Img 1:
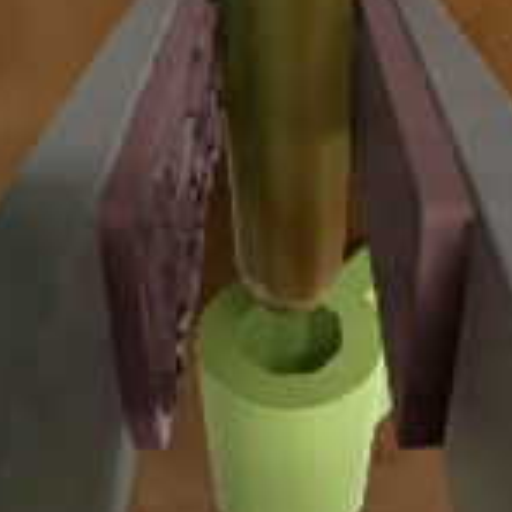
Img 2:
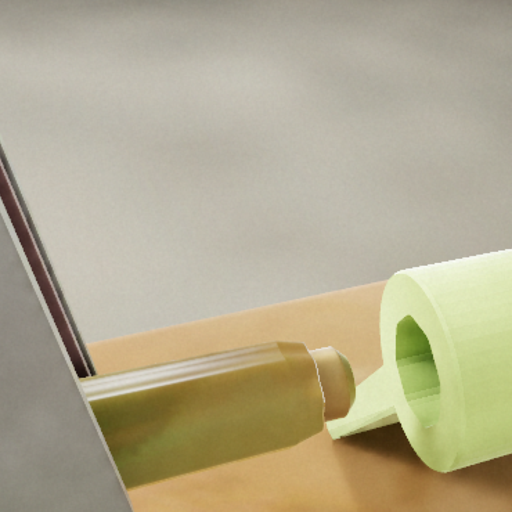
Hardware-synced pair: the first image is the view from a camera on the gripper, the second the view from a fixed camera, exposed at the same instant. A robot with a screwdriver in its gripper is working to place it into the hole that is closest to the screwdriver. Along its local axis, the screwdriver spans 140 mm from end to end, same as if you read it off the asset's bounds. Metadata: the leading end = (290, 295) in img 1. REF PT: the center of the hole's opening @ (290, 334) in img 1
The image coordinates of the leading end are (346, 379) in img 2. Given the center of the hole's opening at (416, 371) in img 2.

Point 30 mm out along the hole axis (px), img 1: (290, 188)
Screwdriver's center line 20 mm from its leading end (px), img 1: (288, 194)
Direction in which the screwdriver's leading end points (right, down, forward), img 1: [0.04, 0.82, 0.57]
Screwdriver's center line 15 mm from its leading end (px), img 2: (241, 404)
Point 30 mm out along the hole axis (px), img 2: (209, 422)
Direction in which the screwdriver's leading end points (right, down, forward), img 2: [0.89, -0.14, 0.43]
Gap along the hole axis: 10.8 mm
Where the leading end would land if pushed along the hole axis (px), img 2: (417, 362)
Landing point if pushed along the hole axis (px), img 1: (290, 342)
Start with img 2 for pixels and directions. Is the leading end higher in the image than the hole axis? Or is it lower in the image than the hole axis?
Higher
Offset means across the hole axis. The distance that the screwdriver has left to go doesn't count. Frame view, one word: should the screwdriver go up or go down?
down
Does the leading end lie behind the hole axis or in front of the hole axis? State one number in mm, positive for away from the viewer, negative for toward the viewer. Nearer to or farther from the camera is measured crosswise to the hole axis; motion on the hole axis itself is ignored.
-1.1
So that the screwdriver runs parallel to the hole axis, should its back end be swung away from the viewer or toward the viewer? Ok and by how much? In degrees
1.3° away
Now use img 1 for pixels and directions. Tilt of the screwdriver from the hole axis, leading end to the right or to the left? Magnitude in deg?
0.6° right
